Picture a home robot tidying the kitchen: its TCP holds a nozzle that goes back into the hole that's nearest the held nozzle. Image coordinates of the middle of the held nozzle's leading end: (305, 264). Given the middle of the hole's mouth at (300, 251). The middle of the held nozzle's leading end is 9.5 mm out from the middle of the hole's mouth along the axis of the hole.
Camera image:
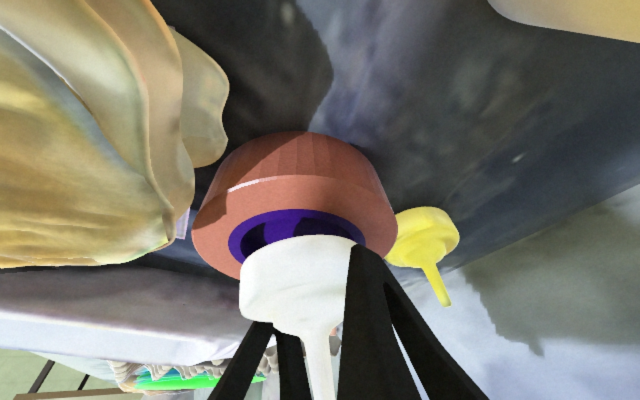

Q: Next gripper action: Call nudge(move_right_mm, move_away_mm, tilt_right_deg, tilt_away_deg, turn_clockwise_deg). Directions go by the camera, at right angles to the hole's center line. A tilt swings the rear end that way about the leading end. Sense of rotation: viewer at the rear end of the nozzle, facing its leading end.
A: nudge(-2.7, 4.4, -7, -3, 0)
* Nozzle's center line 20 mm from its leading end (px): (312, 312)
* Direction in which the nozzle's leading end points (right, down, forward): [-0.18, -0.75, 0.63]
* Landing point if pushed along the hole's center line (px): (305, 246)
